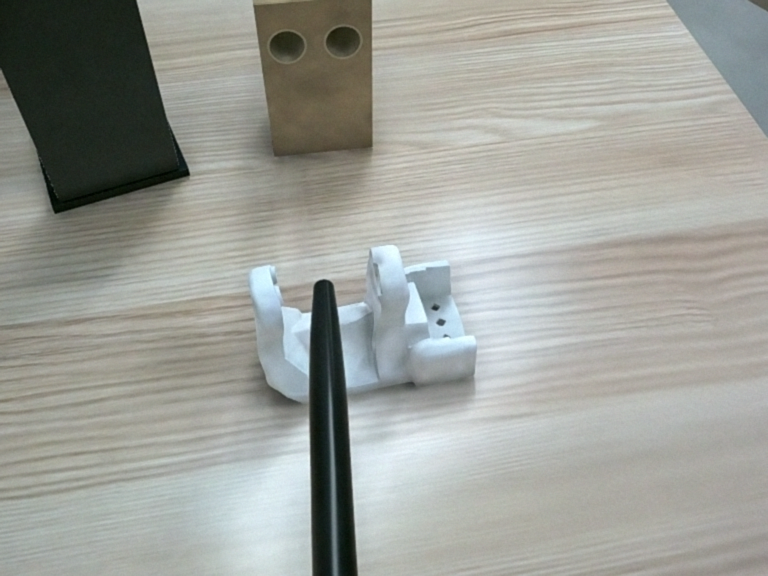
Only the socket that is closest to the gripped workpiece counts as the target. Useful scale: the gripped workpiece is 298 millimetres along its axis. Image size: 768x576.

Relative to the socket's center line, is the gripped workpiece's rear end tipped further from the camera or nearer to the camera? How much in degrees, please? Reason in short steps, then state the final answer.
If it were straight, the gripped workpiece would be seen about 52° from end-on
It's seen about 46° from end-on
Its rear end leans 52 - 46 = 6° nearer to the camera, so its leading end points further from the camera
So: Nearer, 6 degrees
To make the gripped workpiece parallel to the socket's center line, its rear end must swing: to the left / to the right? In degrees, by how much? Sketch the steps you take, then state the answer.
Leading end at (323, 283)
50 mm back along its center line: (328, 403)
If it were straight, that would be at (341, 412)
The difference has a component of 11.2 px to the left
At about 3.34 px/mm, that's 11.2 / 3.34 = 3.4 mm
Its rear end leans asin(3.4 / 50) = 4° that way, so its leading end points to the right
So: Right, 4 degrees
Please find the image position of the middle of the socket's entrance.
(287, 46)
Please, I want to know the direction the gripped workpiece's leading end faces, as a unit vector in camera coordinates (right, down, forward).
[-0.08, -0.72, 0.69]
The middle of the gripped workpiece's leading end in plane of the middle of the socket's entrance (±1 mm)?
No
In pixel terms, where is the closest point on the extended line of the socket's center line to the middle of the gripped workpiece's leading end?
(317, 284)
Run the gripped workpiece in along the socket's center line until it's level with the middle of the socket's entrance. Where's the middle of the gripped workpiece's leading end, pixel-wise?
(291, 46)
